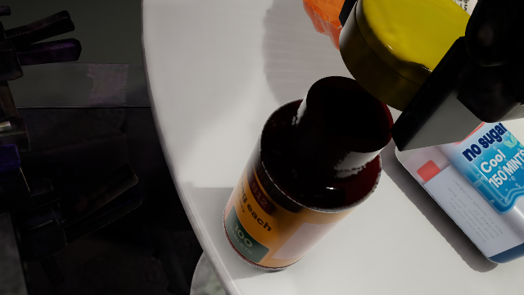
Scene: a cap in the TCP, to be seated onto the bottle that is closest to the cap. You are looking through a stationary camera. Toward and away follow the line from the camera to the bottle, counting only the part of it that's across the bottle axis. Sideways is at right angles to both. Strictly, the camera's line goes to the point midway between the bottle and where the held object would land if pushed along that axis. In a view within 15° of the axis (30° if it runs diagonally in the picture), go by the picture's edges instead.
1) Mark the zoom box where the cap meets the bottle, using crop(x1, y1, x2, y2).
crop(260, 0, 520, 260)
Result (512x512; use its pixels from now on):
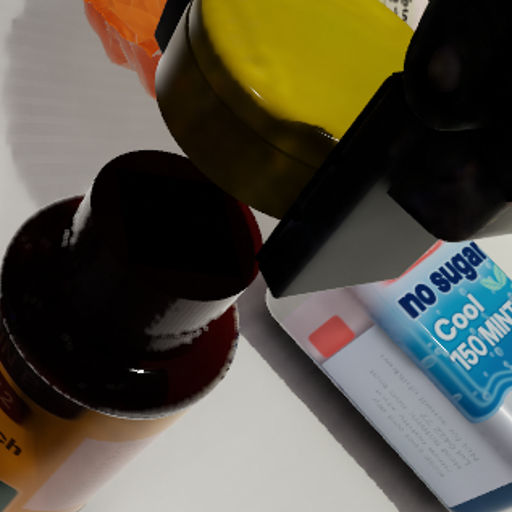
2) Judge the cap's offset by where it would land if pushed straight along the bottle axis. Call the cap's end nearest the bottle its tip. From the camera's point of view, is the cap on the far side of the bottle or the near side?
The far side
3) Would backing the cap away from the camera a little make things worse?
Yes
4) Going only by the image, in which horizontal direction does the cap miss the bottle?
Rightward
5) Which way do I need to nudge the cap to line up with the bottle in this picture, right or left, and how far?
Left, 2.8 mm
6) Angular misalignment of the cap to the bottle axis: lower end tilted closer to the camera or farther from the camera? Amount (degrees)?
1° closer
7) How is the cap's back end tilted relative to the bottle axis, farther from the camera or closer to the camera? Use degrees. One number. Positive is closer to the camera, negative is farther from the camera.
-1
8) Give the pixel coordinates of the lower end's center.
[275, 122]
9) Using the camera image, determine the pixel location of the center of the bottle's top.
[178, 221]
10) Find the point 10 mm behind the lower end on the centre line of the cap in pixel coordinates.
[314, 73]
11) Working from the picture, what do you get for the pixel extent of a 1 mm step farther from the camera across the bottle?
4.0
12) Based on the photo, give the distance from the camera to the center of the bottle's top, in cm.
14.5 cm
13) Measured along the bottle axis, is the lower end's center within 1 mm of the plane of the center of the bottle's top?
No
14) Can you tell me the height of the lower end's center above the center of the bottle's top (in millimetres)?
24.7
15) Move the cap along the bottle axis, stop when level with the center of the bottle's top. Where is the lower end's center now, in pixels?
[199, 220]
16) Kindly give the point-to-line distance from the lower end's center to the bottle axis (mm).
4.4
